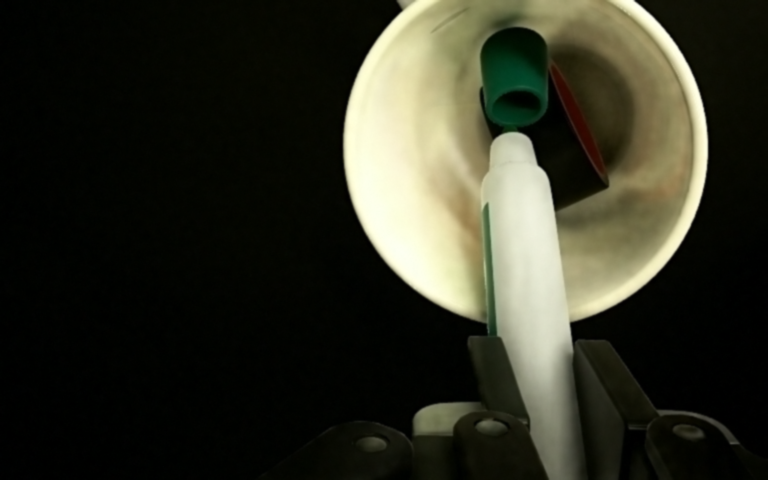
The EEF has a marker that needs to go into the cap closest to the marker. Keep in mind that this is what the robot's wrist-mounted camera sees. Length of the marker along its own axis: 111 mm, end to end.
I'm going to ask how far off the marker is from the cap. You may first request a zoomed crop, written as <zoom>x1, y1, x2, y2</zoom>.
<zoom>420, 70, 620, 270</zoom>
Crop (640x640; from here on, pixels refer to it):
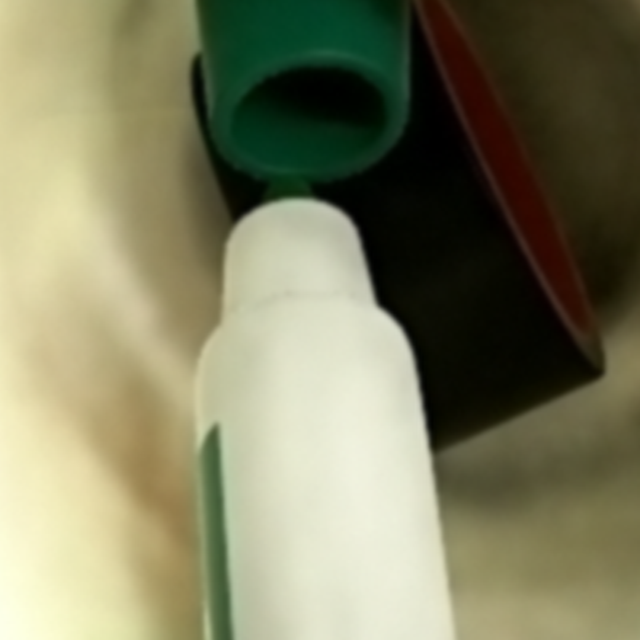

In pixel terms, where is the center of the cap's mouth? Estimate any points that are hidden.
(308, 122)

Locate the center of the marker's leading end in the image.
(286, 187)

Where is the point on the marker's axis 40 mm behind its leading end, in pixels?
(320, 545)

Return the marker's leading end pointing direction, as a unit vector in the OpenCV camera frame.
[0.04, -0.76, 0.64]

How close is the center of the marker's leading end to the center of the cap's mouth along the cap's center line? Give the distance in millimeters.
3.8 mm

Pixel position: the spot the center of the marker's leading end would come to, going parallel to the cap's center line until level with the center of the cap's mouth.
(286, 155)

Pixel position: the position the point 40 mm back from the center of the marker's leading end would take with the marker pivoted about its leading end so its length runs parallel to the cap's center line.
(289, 575)

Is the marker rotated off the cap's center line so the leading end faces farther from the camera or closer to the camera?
Farther

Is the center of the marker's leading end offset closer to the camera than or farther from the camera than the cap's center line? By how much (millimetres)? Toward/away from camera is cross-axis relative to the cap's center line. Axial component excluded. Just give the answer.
Farther, 3.9 mm

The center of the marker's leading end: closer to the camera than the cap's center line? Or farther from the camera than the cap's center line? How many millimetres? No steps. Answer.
Farther, 3.9 mm

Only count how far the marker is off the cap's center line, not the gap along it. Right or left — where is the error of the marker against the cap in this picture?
Left

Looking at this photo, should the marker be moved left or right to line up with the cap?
It should be moved right.

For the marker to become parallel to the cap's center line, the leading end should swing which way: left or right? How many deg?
Right, 3°

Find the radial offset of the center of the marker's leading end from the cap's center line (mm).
4.3 mm
